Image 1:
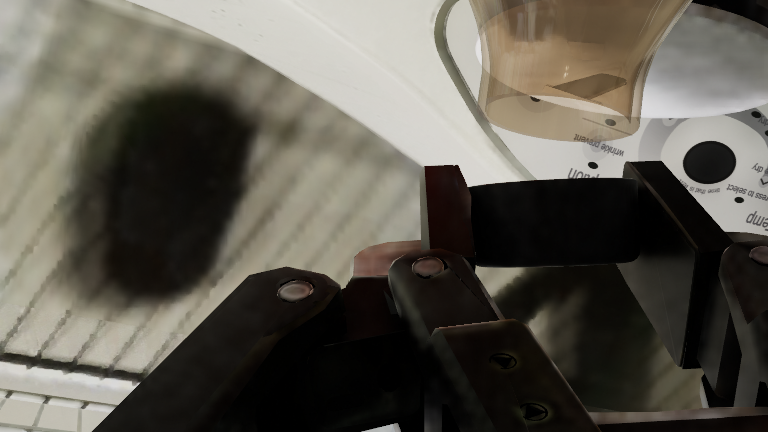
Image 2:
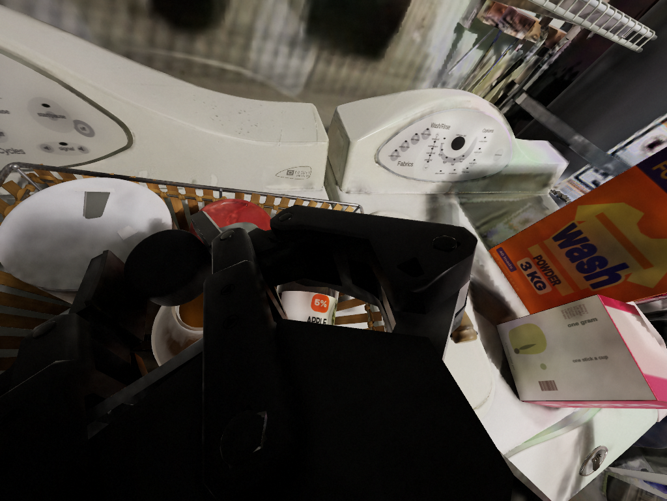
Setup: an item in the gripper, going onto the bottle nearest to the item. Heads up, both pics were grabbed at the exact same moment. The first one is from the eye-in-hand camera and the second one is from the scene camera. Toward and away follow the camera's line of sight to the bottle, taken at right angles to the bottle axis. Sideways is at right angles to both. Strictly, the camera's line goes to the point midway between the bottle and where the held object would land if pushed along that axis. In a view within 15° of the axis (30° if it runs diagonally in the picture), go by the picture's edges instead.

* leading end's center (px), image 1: (549, 184)
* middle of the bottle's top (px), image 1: (556, 119)
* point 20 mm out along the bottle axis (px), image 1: (538, 240)
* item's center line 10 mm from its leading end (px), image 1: (551, 241)
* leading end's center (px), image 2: (181, 272)
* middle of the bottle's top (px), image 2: (204, 300)
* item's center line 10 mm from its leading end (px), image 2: (168, 262)
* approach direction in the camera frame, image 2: [-0.30, 0.48, 0.82]
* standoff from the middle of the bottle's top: 7.6 mm
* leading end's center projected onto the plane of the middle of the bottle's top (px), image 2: (184, 279)
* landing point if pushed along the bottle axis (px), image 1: (555, 142)

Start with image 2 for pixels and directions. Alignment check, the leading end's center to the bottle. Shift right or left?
right

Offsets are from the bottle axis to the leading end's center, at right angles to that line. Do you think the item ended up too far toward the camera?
No
